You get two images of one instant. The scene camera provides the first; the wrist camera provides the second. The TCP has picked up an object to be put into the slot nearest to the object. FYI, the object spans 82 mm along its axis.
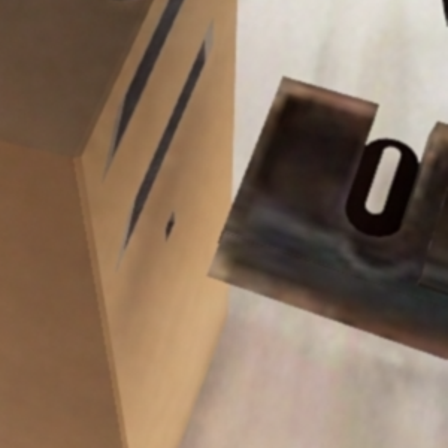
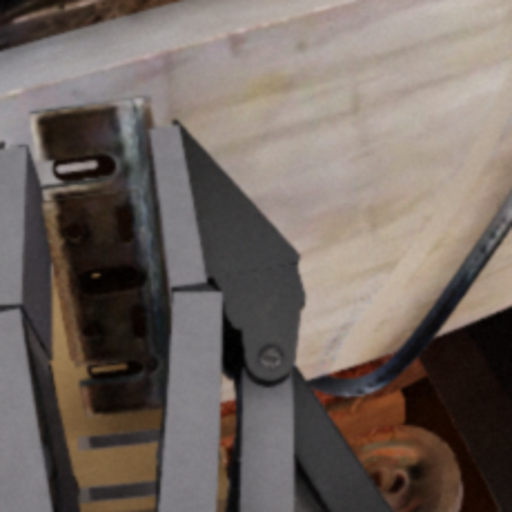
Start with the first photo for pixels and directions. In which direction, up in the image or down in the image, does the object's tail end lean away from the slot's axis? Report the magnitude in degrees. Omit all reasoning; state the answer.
Down, 6°
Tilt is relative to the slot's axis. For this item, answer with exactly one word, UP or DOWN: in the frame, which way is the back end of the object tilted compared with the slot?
DOWN
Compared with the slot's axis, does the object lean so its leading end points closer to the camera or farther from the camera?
Closer
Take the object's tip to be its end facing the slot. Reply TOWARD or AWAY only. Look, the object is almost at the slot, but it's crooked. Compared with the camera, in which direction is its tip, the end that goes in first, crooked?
TOWARD
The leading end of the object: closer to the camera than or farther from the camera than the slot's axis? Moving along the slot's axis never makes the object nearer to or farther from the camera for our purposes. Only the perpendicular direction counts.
Farther
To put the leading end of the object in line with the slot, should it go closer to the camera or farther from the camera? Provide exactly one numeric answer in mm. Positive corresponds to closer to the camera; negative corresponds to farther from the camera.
2.6
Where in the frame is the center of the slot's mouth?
[165, 142]
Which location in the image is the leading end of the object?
[245, 172]
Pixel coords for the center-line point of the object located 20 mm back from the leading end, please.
[431, 233]
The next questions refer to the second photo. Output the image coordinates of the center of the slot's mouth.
[141, 437]
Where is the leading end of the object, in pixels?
[135, 409]
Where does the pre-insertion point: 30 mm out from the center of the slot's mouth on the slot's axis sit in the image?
[129, 361]
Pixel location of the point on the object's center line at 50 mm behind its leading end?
[111, 239]
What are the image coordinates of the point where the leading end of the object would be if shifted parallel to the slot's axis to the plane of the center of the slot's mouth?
[139, 429]
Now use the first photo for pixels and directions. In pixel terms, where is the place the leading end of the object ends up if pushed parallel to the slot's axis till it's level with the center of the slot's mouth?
[167, 155]
